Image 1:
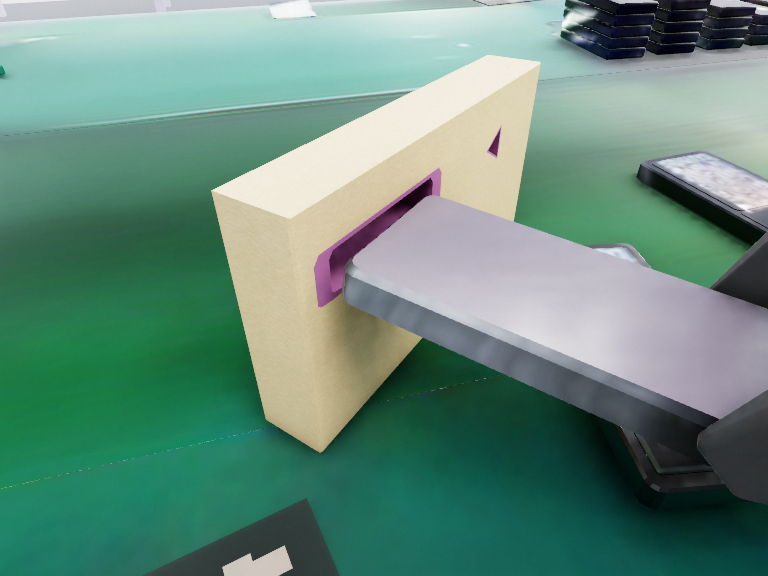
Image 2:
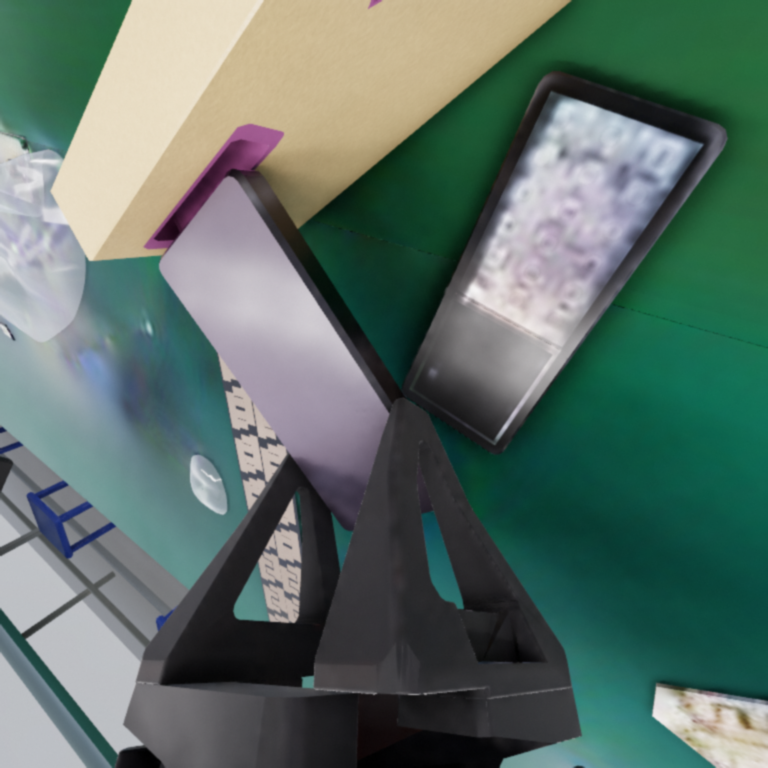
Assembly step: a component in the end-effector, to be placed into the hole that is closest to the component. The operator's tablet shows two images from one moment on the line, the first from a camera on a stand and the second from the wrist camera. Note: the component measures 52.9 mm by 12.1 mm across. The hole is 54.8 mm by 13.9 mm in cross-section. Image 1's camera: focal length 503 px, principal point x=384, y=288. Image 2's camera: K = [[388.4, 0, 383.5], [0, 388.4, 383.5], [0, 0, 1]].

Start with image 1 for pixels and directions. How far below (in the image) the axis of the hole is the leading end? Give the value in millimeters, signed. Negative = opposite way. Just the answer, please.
2.5
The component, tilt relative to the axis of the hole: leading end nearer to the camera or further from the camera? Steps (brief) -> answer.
Leading end at x=386, y=239
50 mm back along its center line: x=556, y=305
If it were straight, that would be at x=557, y=298
The difference has a component of 3.7 px further from the camera
At about 0.6 px/mm, that's 3.7 / 0.6 = 6.2 mm
Its back end leans asin(6.2 / 50) = 7° that way, so its leading end points nearer to the camera
=> nearer
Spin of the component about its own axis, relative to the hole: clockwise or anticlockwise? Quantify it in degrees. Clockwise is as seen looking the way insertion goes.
clockwise, 4°
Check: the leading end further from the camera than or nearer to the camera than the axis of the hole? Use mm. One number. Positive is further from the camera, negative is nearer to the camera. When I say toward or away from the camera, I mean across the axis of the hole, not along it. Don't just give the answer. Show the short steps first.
Image 1: leading end at x=386, y=239, hole at x=387, y=230
Image 2: leading end at x=200, y=217, hole at x=206, y=197
Let g be the gap along the axis, d the offset away from image 1's camera, and s the offset downward in image 1
s ≈ 2.5 mm
In image 1 it looks 0.6 mm out along the axis: 0.88 g + 0.47 d = 0.6
In image 2 it looks -4.9 mm across the axis (right is positive): 0.98 d + 0.19 s = -4.9
Solving: g = 3.6 mm, d = -5.5 mm
=> -5.5
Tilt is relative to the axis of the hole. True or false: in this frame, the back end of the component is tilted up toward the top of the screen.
False
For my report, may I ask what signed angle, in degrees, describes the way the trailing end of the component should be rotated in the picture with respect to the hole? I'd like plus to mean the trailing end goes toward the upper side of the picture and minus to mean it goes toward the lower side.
+2°
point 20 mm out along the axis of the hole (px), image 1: x=446, y=250
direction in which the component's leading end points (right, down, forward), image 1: [-0.87, -0.37, 0.33]
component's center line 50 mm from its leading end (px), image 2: x=287, y=346
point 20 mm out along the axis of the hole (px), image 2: x=236, y=255
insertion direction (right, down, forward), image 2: [-0.43, -0.90, -0.12]
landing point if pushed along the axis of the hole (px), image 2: x=195, y=207
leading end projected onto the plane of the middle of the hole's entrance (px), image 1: x=376, y=235
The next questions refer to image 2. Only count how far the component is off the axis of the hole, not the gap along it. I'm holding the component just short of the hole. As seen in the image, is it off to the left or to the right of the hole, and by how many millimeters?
To the left, 4.8 mm
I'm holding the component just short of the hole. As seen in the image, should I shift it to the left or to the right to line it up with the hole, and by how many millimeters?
To the right, 4.8 mm
